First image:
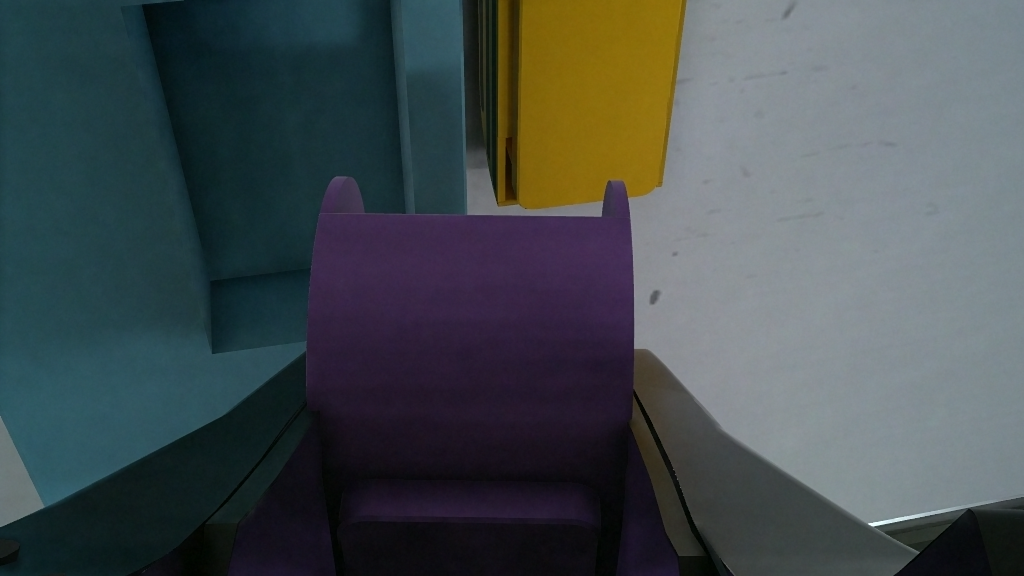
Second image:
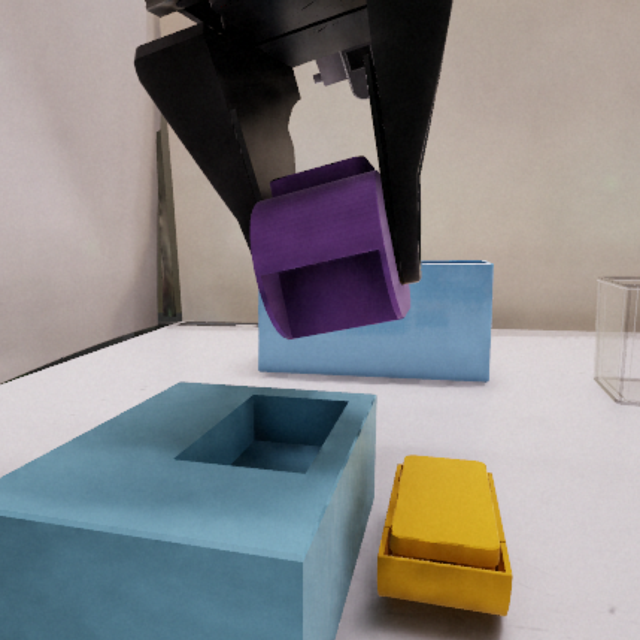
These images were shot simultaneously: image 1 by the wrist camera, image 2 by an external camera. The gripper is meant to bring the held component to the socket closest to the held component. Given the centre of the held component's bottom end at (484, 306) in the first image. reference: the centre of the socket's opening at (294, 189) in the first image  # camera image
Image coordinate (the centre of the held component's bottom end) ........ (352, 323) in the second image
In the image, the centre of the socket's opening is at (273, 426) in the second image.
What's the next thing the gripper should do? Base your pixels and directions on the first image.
Swing the held component's back end 12° right, pivoting on its leading end. Shift the held component 23.6 mm left and 1.9 mm away from the camera. Then push it straight in.
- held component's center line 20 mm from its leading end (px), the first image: (479, 423)
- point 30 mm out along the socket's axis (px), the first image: (308, 333)
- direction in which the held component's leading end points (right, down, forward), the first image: [0.02, -0.70, 0.72]
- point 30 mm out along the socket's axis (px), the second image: (272, 330)
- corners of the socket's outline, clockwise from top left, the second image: (172, 459), (253, 394), (349, 401), (305, 473)
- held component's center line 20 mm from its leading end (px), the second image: (339, 255)
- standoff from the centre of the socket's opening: 32.4 mm
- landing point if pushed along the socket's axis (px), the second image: (350, 428)
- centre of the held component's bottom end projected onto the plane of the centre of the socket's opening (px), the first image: (446, 155)
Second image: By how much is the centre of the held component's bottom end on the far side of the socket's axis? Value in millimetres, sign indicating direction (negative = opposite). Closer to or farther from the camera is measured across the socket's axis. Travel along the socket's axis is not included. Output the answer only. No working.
-2.0
